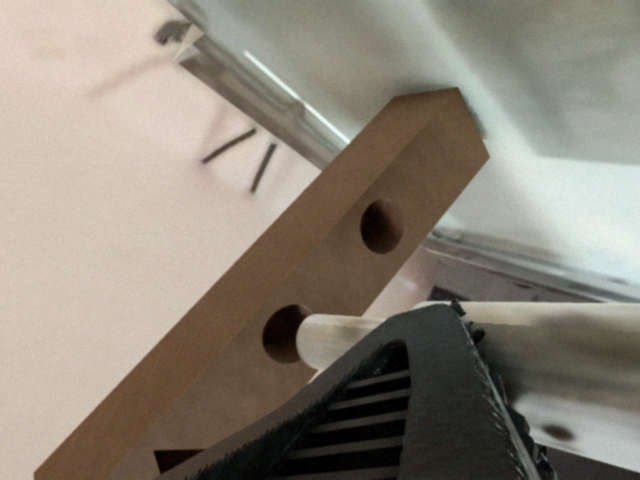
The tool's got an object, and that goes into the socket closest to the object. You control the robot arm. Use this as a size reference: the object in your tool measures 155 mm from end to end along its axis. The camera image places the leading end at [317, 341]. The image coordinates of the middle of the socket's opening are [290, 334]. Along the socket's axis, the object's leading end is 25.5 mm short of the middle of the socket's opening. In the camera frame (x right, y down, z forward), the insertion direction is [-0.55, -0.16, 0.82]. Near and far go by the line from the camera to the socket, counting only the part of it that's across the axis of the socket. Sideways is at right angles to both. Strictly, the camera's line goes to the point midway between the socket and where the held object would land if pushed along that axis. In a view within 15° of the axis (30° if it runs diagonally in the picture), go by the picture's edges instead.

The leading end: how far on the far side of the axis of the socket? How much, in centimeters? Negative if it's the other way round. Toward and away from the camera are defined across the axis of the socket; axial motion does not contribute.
-0.9
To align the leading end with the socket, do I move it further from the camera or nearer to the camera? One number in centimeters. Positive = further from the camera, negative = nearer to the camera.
0.9
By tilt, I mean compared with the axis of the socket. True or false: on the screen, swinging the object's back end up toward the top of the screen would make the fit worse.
True
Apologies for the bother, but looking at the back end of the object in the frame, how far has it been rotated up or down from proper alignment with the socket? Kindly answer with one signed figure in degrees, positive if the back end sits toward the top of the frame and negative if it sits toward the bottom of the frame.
+14°
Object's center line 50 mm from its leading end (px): [454, 359]
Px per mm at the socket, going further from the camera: 2.2
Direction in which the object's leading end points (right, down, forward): [-0.59, 0.10, 0.80]
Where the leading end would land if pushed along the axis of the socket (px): [278, 316]
